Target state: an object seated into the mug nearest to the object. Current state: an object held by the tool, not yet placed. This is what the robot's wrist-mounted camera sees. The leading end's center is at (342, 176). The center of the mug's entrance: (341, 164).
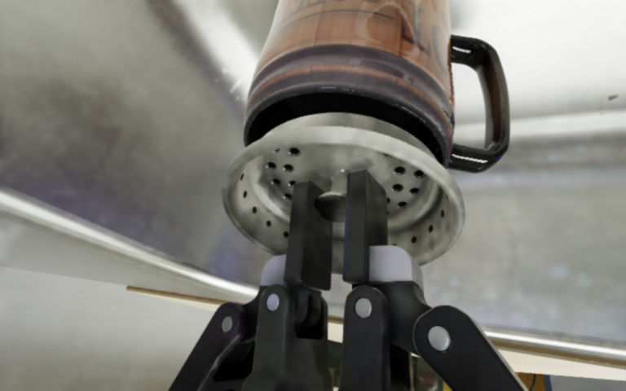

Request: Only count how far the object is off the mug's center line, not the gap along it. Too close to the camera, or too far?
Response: Too close.
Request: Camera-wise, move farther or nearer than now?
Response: Farther
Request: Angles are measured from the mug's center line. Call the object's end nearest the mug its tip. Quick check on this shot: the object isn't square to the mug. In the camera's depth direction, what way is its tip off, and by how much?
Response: Away from the camera, 11°
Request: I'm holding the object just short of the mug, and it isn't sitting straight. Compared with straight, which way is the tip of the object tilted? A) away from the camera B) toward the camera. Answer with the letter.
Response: A
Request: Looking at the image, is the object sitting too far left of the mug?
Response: No
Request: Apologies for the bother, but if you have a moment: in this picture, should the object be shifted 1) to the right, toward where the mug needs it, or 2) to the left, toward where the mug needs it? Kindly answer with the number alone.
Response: 2
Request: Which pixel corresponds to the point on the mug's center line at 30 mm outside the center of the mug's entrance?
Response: (331, 229)
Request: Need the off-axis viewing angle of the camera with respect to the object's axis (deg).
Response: 49°
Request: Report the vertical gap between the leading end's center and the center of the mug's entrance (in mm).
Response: 9.3 mm
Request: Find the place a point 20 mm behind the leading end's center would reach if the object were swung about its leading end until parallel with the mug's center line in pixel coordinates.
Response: (336, 222)
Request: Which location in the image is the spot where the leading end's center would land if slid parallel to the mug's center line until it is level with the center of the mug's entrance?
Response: (345, 157)
